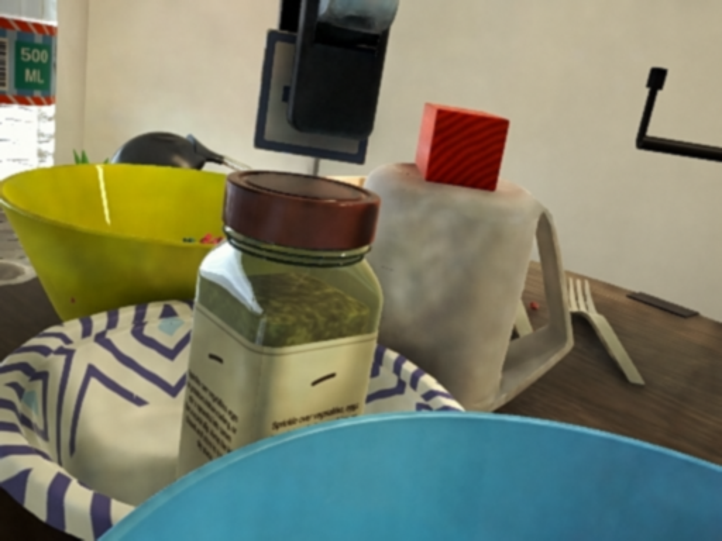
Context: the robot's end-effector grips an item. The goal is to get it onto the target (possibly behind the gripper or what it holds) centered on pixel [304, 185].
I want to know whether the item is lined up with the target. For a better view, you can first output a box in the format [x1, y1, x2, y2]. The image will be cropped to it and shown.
[170, 10, 440, 280]
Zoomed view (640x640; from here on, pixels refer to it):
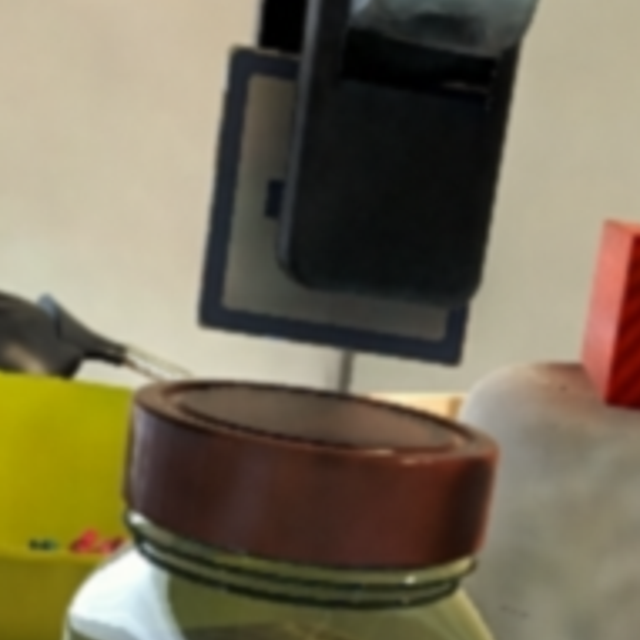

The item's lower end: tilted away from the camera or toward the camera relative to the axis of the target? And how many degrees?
toward, 1°

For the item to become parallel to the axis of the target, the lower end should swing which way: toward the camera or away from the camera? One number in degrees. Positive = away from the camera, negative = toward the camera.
1

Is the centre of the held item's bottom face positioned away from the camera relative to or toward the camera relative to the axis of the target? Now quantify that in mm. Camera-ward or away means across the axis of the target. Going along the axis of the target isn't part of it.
Can't tell exactly from this view: probably between 0.0 mm and 11.0 mm away. I'd look again from closer, or from another side.

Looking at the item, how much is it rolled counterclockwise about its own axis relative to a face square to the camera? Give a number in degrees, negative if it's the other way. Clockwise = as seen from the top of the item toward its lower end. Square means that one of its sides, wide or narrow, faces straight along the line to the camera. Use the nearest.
2

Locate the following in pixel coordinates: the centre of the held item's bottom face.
(327, 334)

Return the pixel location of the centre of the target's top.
(318, 415)

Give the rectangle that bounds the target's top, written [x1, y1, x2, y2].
[130, 377, 502, 459]

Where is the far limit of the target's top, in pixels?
(322, 387)

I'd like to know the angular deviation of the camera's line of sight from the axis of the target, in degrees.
80°

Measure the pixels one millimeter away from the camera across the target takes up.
1.4

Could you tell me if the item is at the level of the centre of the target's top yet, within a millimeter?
no

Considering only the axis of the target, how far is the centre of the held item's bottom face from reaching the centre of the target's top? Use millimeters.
8.9 mm
